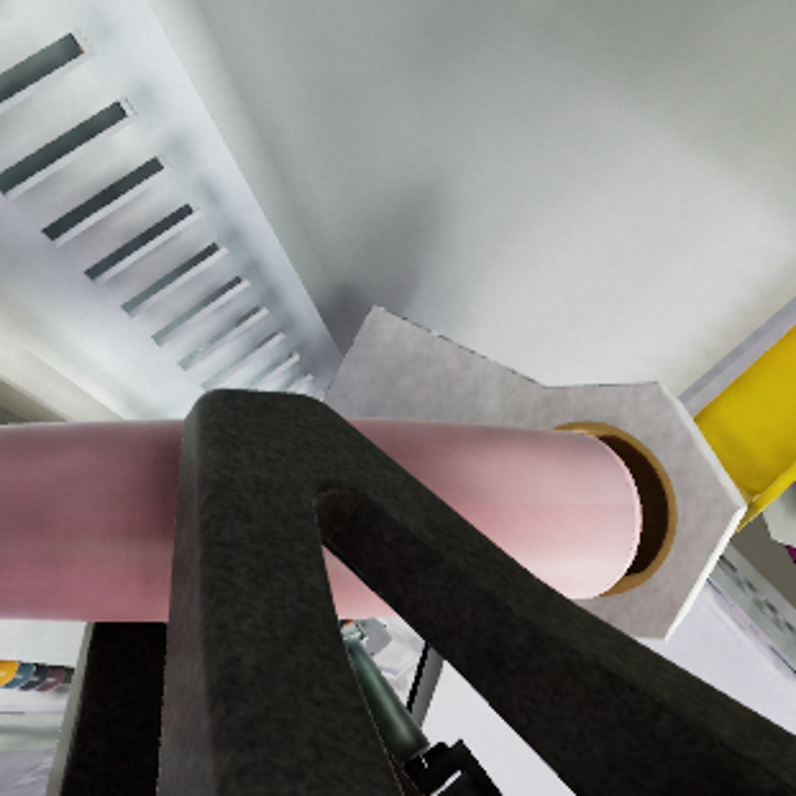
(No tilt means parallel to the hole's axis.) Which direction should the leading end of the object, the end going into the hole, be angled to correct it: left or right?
left
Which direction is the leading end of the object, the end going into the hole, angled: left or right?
right
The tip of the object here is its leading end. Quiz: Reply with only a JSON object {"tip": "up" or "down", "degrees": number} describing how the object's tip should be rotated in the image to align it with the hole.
{"tip": "down", "degrees": 2}
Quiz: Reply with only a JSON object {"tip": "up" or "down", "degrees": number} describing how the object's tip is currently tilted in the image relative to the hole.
{"tip": "up", "degrees": 2}
